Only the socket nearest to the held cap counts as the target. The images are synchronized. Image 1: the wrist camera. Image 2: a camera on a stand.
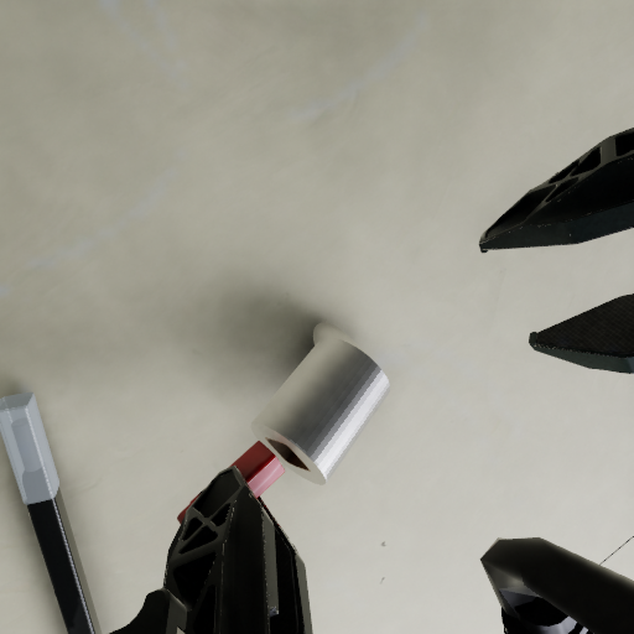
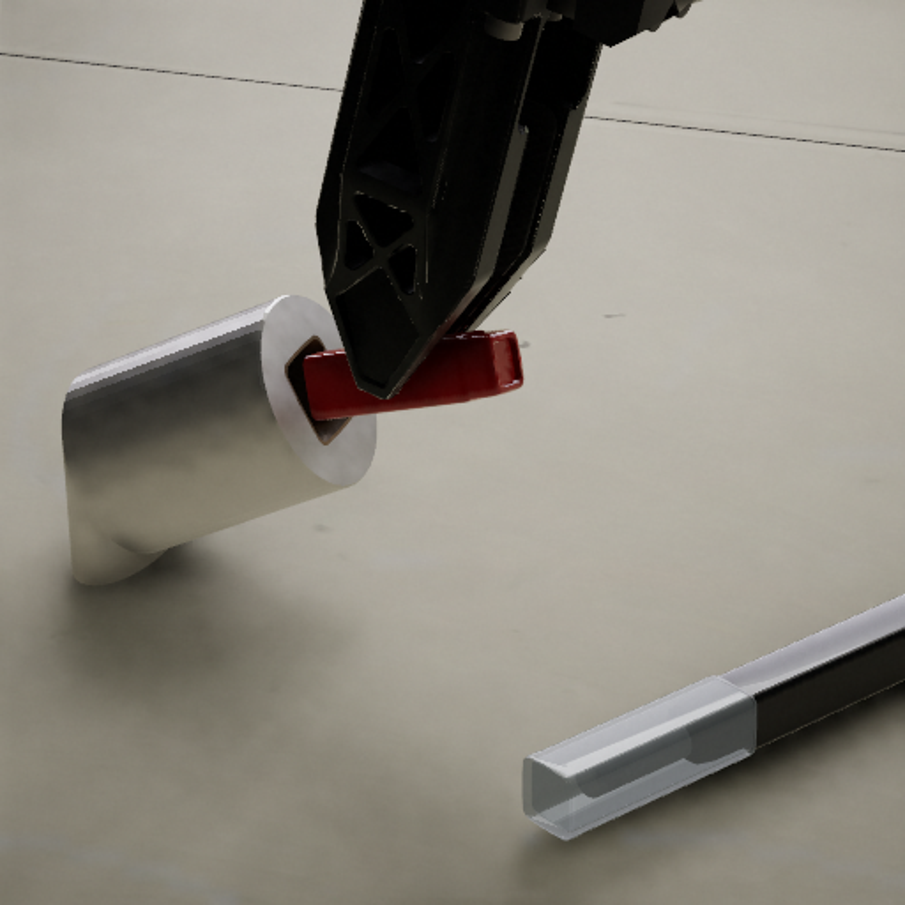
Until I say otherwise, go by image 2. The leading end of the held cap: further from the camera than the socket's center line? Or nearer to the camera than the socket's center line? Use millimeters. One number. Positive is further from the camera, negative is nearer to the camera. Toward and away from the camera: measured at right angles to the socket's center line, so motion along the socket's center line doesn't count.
-6.5
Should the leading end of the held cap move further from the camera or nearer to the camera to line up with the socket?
Further
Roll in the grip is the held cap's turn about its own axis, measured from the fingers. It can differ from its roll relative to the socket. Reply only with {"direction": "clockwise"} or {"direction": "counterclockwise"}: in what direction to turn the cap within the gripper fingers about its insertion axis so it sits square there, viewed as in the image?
{"direction": "counterclockwise"}
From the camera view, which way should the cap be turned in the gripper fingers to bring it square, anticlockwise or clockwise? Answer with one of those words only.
anticlockwise
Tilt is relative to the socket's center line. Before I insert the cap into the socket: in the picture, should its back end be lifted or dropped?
Lifted
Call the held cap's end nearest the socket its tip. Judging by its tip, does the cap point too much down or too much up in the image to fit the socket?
up
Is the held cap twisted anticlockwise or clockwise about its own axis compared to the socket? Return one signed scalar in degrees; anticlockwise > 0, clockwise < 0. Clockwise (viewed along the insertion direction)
-17
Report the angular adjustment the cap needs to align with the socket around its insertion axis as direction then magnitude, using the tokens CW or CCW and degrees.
CCW 17
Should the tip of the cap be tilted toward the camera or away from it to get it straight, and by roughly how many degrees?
Toward the camera, 3°
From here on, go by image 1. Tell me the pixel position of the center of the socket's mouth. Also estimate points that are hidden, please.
[287, 454]
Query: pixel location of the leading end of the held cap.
[272, 455]
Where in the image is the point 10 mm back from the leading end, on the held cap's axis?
[249, 476]
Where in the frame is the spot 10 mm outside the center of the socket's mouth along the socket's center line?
[269, 477]
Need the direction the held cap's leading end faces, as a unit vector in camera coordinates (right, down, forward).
[0.72, -0.60, 0.35]
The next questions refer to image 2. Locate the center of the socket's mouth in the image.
[320, 390]
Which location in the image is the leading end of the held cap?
[323, 385]
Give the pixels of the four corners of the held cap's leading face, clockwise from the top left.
[300, 357], [335, 347], [346, 413], [311, 423]
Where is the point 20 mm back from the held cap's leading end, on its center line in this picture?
[427, 371]
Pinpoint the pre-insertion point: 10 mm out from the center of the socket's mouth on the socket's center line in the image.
[369, 372]
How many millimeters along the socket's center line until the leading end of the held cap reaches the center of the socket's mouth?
4.8 mm
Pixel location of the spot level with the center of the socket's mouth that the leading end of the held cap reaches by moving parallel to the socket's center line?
[300, 393]
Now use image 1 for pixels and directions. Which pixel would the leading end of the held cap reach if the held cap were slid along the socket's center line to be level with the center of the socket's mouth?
[280, 444]
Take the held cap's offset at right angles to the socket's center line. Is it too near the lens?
Yes
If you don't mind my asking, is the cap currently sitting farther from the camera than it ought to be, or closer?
closer
